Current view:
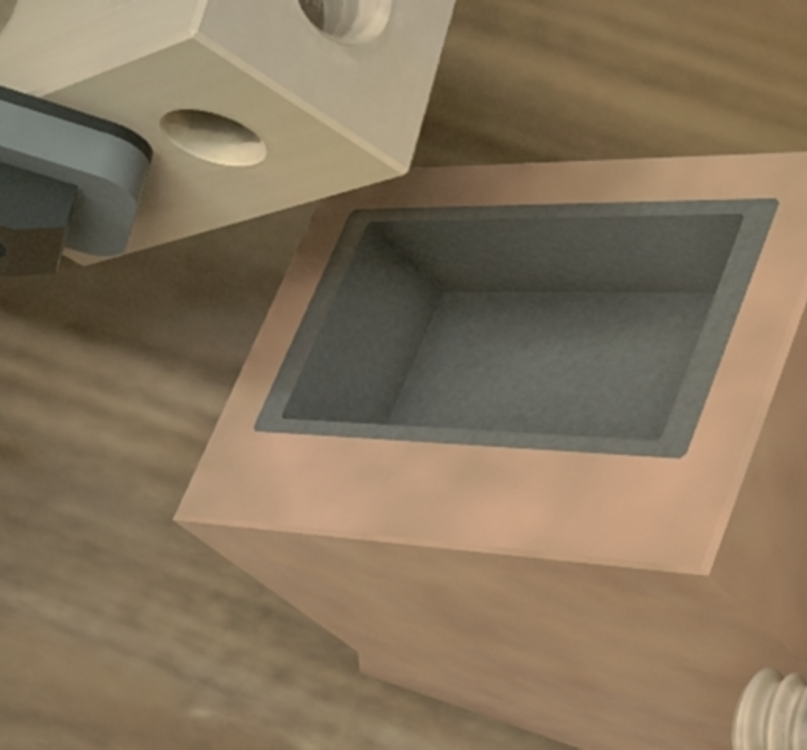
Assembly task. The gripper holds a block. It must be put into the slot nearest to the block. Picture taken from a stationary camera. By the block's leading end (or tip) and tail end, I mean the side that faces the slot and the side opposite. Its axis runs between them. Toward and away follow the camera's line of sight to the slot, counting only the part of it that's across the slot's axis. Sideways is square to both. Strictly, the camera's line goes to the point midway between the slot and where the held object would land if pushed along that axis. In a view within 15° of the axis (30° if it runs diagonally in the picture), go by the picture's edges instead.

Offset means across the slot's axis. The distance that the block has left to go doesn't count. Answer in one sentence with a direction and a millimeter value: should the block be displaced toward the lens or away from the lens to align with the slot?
It should be displaced 9.6 mm toward the lens.
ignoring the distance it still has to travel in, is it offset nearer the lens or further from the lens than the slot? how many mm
further from the lens, 9.6 mm
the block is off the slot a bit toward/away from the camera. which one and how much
away, 9.6 mm
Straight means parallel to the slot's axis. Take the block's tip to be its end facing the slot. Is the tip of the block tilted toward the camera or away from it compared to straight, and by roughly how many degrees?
Toward the camera, 4°
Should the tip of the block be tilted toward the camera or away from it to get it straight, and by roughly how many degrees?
Away from the camera, 4°
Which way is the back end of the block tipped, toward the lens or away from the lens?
Away from the lens
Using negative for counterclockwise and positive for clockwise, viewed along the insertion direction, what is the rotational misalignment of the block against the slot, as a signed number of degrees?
-5°
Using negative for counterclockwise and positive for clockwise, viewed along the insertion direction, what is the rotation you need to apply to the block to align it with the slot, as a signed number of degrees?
+5°
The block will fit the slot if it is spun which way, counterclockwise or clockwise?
clockwise
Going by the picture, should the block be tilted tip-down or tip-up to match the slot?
tip-down
